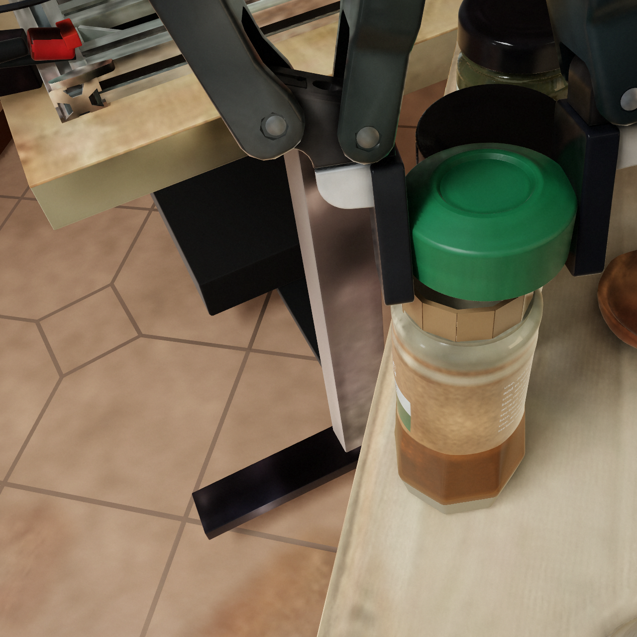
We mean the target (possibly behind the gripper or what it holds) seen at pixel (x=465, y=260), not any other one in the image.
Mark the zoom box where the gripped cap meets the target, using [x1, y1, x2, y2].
[327, 70, 637, 380]
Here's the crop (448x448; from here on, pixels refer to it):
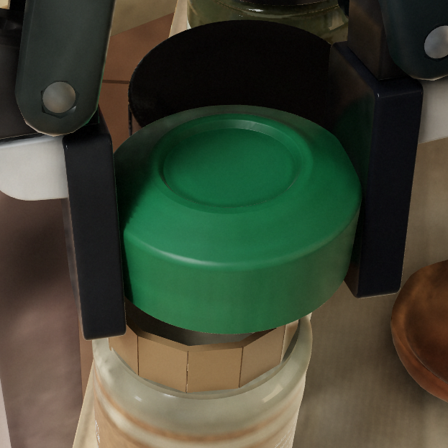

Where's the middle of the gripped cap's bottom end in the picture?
(225, 248)

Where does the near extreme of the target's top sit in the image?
(195, 352)

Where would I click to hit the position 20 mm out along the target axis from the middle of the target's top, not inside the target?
(204, 192)

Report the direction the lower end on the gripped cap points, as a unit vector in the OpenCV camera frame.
[0.13, 0.67, 0.73]

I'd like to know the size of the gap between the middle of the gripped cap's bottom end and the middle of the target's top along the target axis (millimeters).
8 mm

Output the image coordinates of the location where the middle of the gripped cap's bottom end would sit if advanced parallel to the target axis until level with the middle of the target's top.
(223, 280)

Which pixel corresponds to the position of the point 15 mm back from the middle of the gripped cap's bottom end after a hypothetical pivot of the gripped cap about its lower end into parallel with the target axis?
(230, 183)

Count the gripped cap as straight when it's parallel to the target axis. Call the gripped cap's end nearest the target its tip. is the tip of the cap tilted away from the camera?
no

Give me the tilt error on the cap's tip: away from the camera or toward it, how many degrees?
Toward the camera, 4°

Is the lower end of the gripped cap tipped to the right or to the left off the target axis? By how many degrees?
right, 1°

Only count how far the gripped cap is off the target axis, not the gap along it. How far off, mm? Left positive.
-4 mm

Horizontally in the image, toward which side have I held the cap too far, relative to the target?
The right.

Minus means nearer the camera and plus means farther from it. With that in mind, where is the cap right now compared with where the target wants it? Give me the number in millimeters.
-1 mm

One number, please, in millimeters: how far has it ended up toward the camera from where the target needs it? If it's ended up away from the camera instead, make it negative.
+1 mm
